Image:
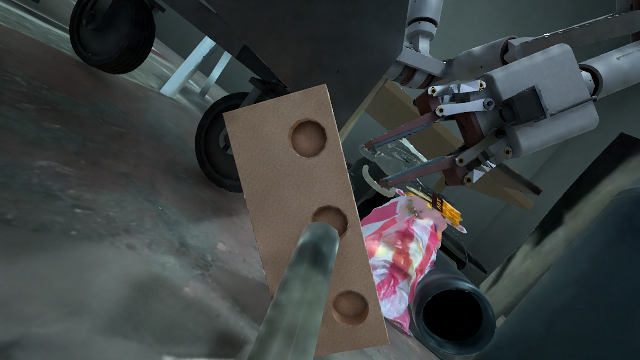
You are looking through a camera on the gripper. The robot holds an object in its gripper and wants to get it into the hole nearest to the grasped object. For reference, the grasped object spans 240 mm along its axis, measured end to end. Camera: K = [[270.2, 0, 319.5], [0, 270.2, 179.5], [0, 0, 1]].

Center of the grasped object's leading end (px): (321, 235)
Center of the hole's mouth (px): (328, 224)
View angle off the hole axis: 14.1°
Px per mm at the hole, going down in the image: 1.2
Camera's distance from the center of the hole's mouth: 23.4 cm
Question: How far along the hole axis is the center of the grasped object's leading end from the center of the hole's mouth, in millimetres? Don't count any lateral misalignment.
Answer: Hard to tell when looking along the axis: roughly 22 to 46 mm. A look from the side would settle it.
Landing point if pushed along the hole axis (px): (325, 225)
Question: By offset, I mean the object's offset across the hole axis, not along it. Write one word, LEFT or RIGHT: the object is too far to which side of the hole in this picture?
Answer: LEFT
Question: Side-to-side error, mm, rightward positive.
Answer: -2.7 mm
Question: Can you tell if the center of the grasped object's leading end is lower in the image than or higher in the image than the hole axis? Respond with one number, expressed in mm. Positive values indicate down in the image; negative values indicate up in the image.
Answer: 0.7
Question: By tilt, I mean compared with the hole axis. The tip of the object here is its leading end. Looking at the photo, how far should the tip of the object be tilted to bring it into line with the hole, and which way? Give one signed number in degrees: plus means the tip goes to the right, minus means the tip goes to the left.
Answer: -8.0°
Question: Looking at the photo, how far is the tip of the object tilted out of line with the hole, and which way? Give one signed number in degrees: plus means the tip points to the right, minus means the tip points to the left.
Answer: 8.0°
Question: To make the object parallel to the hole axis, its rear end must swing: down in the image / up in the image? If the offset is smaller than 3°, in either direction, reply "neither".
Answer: Up
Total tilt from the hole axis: 25.1°
